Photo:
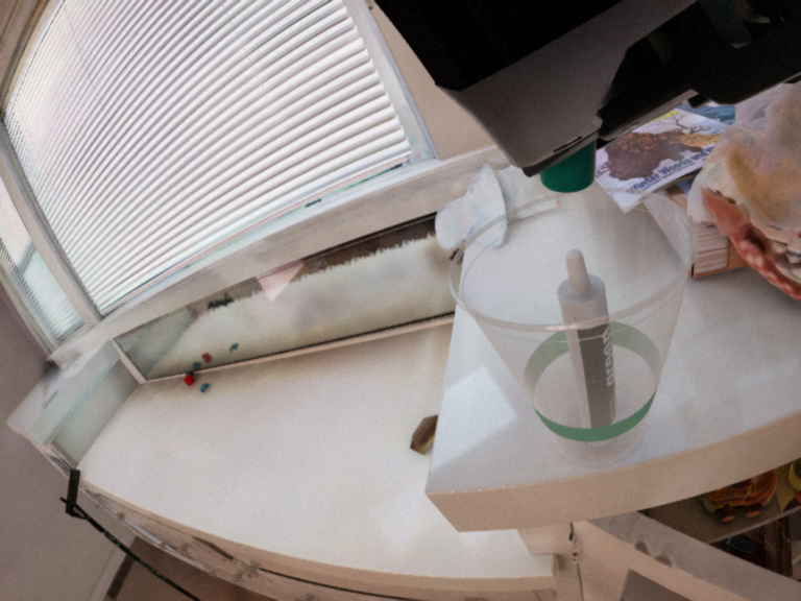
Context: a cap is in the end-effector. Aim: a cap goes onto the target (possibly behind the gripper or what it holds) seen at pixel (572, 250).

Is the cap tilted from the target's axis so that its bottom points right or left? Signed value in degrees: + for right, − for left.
-11
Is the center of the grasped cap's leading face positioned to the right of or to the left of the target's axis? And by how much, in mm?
right, 4 mm
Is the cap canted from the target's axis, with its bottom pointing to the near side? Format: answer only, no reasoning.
no
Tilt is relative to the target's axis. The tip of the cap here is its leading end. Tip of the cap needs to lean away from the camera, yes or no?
No
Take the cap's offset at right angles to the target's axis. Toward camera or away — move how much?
3 mm away from the camera.
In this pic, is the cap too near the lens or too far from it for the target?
Too near
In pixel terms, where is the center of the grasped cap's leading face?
(568,177)
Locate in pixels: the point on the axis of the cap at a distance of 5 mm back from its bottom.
(567,162)
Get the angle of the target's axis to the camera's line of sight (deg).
60°
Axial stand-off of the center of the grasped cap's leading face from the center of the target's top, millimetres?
26 mm
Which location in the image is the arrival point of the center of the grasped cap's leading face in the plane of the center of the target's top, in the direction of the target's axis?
(585,253)
